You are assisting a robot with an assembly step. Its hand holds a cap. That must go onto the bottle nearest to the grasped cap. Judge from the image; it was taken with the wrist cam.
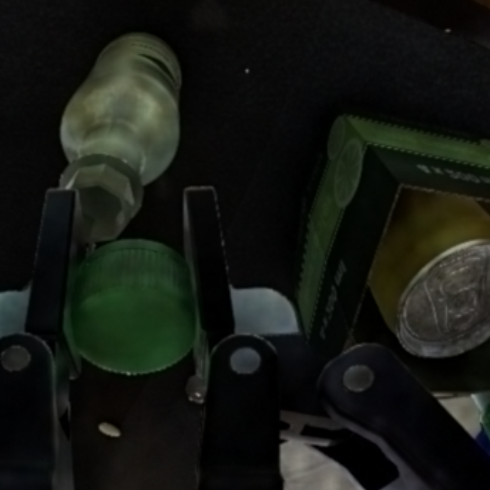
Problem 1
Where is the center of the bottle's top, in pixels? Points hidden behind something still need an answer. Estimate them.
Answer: (93, 212)
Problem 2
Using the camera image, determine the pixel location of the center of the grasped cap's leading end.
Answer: (134, 286)
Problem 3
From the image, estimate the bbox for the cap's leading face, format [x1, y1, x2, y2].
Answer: [75, 238, 194, 329]
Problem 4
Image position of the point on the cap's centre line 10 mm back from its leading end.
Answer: (133, 315)
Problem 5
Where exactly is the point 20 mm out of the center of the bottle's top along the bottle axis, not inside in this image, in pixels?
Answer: (81, 248)
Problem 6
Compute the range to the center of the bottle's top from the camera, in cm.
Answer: 16.8 cm
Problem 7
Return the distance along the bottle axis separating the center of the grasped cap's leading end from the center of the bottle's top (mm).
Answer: 41
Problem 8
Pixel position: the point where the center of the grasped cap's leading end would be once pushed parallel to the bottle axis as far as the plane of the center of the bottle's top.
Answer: (147, 202)
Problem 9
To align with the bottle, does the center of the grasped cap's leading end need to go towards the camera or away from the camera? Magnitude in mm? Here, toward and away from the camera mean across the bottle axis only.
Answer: 7 mm away
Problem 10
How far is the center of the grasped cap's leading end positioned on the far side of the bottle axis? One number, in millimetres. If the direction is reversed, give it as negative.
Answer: -7
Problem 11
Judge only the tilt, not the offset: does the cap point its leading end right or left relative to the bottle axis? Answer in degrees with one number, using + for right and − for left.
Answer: -4
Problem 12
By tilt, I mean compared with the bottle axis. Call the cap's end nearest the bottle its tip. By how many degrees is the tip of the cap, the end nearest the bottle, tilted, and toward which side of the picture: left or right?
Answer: 4° to the left
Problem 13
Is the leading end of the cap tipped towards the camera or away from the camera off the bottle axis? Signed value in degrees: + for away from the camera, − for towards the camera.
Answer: -1
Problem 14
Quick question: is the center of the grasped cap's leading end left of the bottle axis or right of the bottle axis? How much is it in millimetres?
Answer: 14 mm right
